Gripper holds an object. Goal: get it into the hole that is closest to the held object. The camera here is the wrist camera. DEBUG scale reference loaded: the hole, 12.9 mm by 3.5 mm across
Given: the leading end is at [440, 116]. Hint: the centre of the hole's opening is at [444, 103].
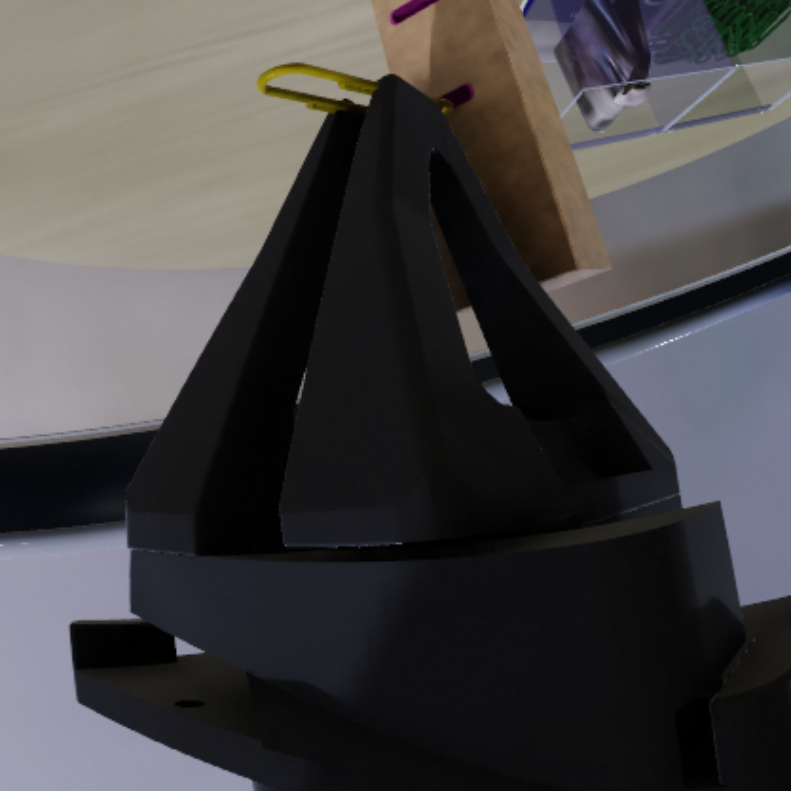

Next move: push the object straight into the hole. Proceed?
No. Tilt the object's rear end 5 degrees up in the image and 2 degrees farther from the camera, pivoting on its leading end. Move the object 2.6 mm up in the image. Then slide it straight in.
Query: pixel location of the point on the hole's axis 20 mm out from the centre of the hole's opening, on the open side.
[387, 80]
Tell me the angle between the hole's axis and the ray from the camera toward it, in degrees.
34 degrees
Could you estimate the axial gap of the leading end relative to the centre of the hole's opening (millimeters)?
0.1 mm
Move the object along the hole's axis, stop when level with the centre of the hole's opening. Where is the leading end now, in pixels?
[441, 116]
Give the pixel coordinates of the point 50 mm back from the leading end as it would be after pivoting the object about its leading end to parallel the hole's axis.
[264, 49]
